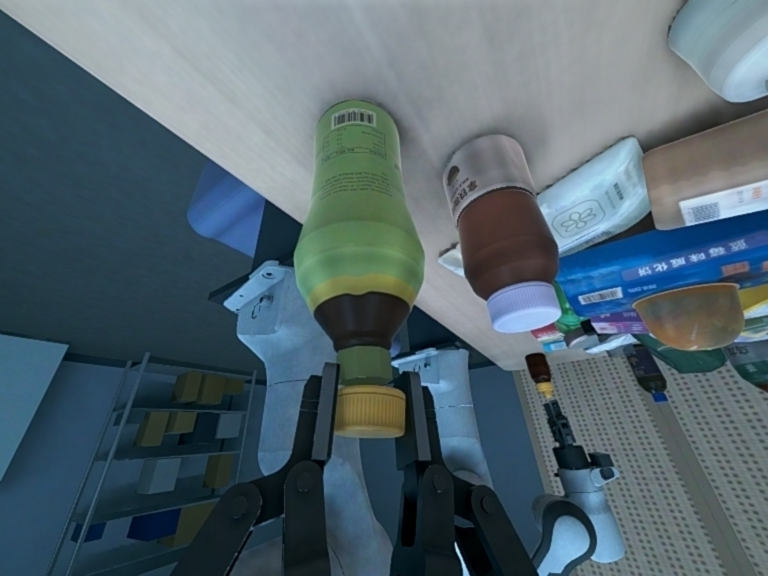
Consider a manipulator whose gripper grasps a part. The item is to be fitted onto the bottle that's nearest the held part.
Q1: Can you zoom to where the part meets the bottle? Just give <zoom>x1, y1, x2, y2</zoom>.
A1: <zoom>300, 330, 430, 460</zoom>
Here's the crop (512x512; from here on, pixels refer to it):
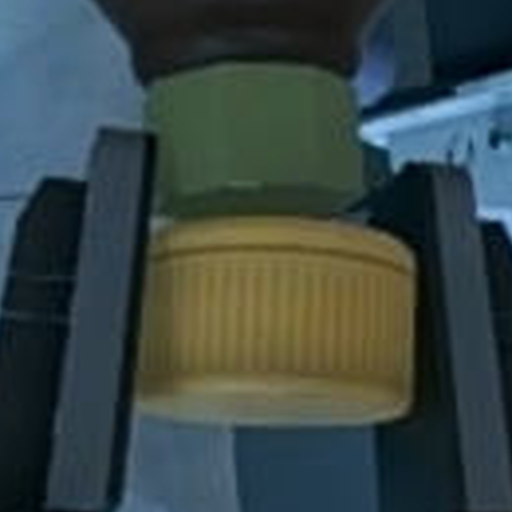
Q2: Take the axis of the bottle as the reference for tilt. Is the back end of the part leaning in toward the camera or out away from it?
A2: toward
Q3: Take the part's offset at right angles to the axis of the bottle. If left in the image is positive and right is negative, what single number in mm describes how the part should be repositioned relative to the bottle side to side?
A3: +2.5 mm
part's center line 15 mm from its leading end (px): (268,397)
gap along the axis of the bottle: 5.1 mm
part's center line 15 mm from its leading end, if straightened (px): (279,398)
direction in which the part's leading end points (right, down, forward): [0.02, -0.83, 0.56]
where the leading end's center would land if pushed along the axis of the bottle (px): (273,204)
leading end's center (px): (275,250)
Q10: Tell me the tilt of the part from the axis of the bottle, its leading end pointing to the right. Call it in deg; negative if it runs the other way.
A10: 4.7
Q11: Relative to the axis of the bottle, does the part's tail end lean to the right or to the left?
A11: left
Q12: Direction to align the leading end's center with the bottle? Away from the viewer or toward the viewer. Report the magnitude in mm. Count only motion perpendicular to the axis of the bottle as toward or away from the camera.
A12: Can't tell exactly from this view: somewhere between 7.0 mm toward and 4.0 mm away. A closer look or another angle would help.
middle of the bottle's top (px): (251,205)
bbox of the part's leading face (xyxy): [135, 212, 414, 281]
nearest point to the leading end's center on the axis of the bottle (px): (252,252)
